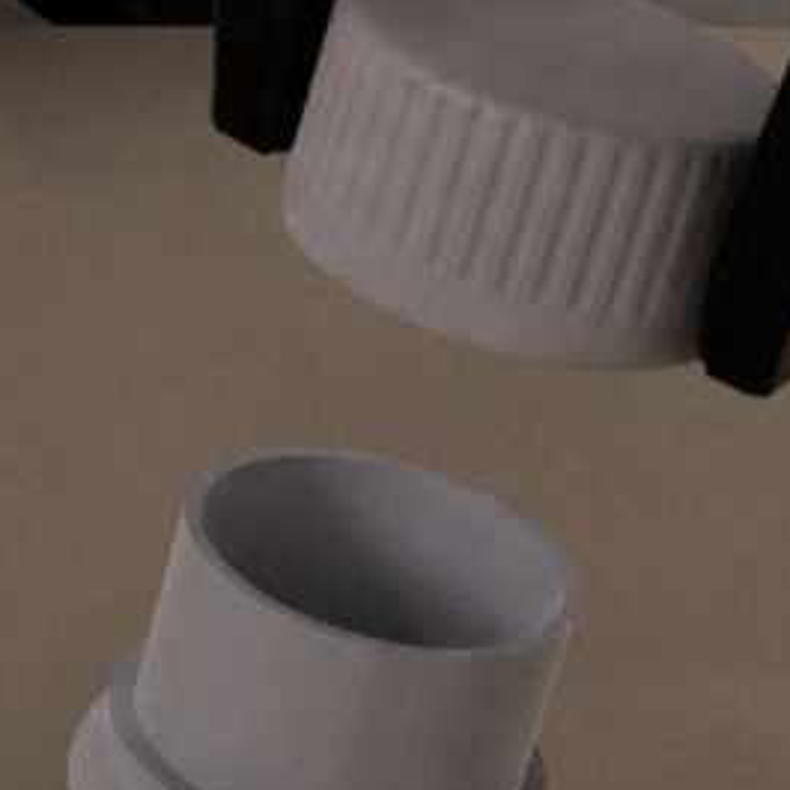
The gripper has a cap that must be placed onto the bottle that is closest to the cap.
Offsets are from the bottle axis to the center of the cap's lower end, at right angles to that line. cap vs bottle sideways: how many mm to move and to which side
2.8 mm, left

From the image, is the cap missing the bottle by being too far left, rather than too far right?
No

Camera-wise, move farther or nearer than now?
Nearer

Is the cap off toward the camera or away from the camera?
away from the camera

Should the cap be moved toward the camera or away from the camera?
toward the camera
